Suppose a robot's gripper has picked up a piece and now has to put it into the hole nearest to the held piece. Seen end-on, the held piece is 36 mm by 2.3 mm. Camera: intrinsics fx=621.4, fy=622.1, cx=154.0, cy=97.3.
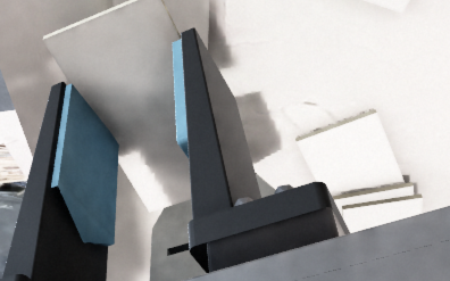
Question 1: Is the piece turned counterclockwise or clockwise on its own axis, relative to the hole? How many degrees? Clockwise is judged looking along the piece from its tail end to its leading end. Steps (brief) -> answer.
Across its leading end, its midline runs from (149, 210) to (249, 178)
Matched to the hole, that would run from (149, 209) to (249, 178)
So it's rolled about 0°
Answer: 0°
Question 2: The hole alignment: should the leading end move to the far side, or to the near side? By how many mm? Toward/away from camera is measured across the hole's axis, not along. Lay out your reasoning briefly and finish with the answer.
Leading end at (198, 194), hole at (214, 239)
Gap along the axis ≈ 25.3 mm
Pushed straight in, it lands at (225, 243)
Its miss has a component of 8.7 px to the near side
Scale that way ≈ 2.02 px/mm
Offset = 8.7 / 2.02 = 4.3 mm
Answer: 4.3 mm to the far side
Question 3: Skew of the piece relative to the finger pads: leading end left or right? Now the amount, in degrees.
2° left
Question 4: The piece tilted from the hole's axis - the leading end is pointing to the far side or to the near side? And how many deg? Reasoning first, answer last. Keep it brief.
If it were straight, the piece would be seen about 50° from end-on
It's seen about 52° from end-on
Its tail end leans 52 - 50 = 2° to the far side, so its leading end points to the near side
Answer: 2° to the near side
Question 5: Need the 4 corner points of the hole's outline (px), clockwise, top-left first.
(167, 248), (263, 221), (264, 228), (167, 255)
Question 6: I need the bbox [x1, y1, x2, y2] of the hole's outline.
[167, 221, 264, 255]
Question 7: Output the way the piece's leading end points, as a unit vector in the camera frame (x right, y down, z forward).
[0.42, 0.77, 0.48]
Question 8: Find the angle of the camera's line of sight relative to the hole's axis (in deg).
46
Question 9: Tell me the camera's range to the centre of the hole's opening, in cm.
23.1 cm
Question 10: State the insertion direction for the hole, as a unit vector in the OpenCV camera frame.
[0.41, 0.76, 0.51]
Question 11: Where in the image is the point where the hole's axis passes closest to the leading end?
(187, 191)
